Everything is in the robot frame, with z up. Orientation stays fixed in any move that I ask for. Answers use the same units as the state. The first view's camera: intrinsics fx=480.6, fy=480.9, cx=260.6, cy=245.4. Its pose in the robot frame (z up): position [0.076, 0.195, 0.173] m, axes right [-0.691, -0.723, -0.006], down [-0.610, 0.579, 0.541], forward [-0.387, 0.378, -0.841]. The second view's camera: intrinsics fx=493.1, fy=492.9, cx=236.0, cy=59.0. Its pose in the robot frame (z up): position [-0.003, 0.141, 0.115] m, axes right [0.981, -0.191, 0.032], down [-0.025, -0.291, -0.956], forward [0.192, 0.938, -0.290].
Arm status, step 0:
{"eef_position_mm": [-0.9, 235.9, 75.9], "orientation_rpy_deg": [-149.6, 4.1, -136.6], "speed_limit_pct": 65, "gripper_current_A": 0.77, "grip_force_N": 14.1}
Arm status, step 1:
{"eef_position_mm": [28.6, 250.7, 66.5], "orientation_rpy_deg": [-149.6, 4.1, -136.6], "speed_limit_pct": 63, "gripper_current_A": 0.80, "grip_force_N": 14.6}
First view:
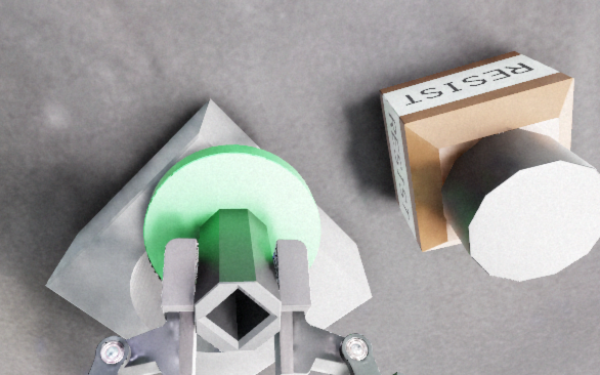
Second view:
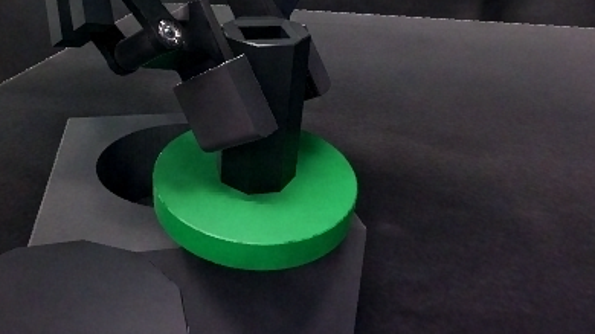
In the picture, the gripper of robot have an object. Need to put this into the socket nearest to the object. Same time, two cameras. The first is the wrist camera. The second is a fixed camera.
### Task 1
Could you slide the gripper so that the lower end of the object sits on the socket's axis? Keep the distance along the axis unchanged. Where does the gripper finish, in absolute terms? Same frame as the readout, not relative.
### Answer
[12.7, 280.1, 66.5]
